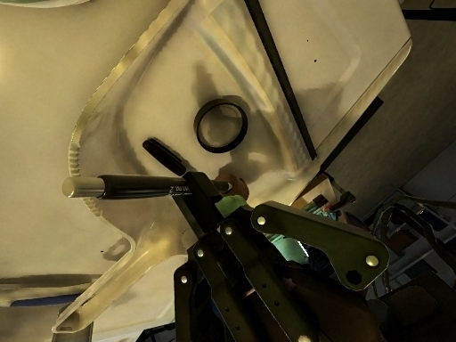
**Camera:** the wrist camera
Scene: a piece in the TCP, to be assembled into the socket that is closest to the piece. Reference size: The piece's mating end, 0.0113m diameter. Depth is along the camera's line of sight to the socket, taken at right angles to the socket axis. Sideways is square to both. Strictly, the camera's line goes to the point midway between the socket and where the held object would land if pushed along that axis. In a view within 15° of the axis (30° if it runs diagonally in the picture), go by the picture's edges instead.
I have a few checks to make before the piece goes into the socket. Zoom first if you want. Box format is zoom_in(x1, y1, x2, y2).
zoom_in(180, 130, 280, 230)
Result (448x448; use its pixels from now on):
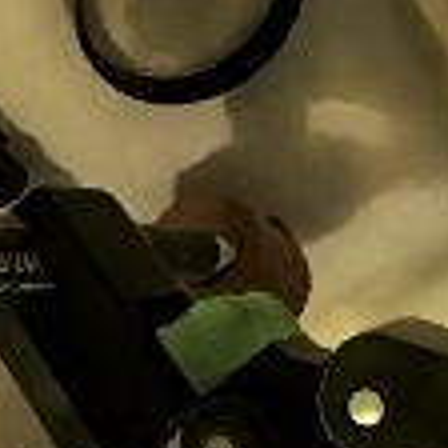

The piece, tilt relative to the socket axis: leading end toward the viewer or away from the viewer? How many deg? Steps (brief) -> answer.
Leading end at (229,252)
50 mm back along its center line: (125,254)
If it were straight, that would be at (126,191)
The difference has a component of 26.8 px toward the viewer
At about 4.78 px/mm, that's 26.8 / 4.78 = 5.6 mm
Its back end leans asin(5.6 / 50) = 6° that way, so its leading end points away from the viewer
=> away, 6 degrees

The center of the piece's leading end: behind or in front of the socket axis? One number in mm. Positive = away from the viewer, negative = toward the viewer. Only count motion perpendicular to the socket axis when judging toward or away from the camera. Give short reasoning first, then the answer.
Leading end at (229,252), socket at (200,253)
Gap along the axis ≈ 3.2 mm
Pushed straight in, it lands at (234,255)
Its miss has a component of 31.0 px toward the viewer
Scale that way ≈ 3.84 px/mm
Offset = 31.0 / 3.84 = 8.1 mm
=> -8.1

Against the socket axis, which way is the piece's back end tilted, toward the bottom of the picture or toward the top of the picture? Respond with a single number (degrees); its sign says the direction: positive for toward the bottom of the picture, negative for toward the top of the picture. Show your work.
Leading end at (229,252)
50 mm back along its center line: (125,254)
If it were straight, that would be at (126,191)
The difference has a component of 54.9 px toward the bottom of the picture
At about 5.66 px/mm, that's 54.9 / 5.66 = 9.7 mm
Its back end leans asin(9.7 / 50) = 11° that way, so its leading end points toward the top of the picture
=> 11

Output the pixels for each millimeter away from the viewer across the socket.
3.8

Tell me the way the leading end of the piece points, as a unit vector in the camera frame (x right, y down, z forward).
[0.38, 0.07, 0.92]

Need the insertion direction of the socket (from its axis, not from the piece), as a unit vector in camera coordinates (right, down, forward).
[0.38, 0.29, 0.88]
